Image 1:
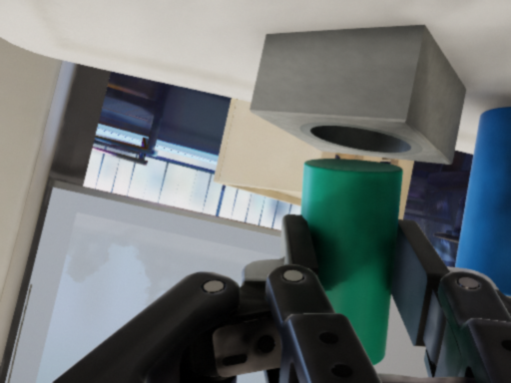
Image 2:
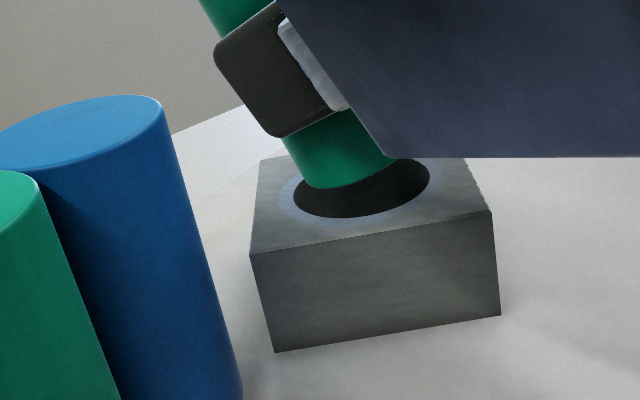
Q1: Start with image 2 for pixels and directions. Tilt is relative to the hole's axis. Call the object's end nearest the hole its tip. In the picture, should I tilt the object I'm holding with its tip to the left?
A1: Yes
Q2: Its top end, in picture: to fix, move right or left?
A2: right
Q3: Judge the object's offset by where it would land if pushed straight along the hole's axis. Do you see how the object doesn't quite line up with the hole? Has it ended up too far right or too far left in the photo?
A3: It's ended up too far right.
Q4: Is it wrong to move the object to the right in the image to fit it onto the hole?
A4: Yes
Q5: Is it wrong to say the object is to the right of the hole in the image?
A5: No
